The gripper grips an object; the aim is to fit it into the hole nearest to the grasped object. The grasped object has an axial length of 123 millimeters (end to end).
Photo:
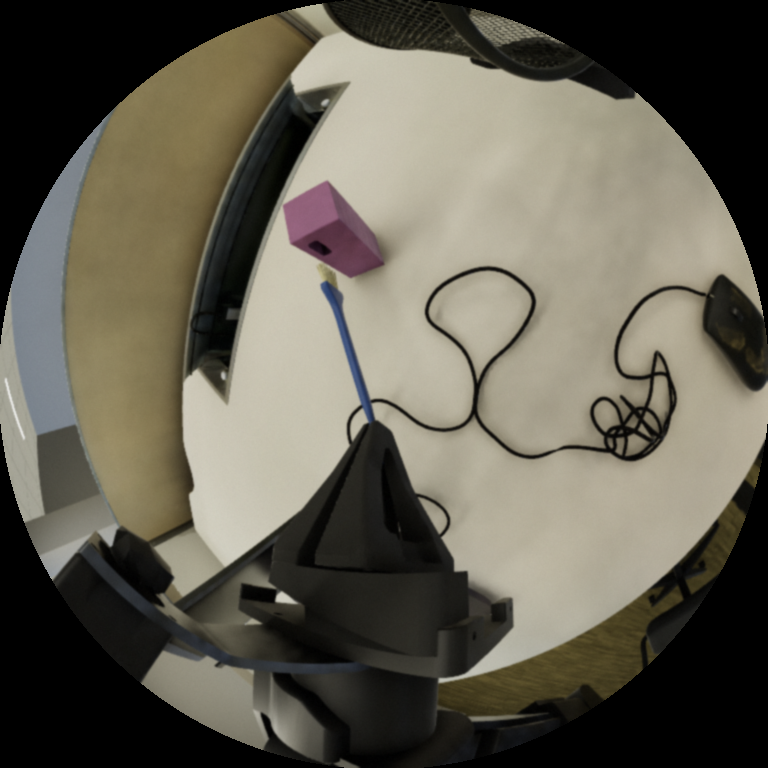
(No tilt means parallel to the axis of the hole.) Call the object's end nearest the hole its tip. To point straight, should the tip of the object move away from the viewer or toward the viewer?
toward

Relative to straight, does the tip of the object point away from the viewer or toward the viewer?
away

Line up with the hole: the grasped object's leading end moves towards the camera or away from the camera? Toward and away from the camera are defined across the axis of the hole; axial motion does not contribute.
Towards

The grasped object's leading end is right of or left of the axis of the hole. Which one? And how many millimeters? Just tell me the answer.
0 mm
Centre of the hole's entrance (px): [320, 248]
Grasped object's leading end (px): [325, 268]
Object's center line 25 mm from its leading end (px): [334, 299]
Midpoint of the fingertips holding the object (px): [377, 427]
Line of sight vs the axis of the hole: 61 degrees
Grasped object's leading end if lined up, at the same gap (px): [325, 267]
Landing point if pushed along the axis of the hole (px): [321, 250]
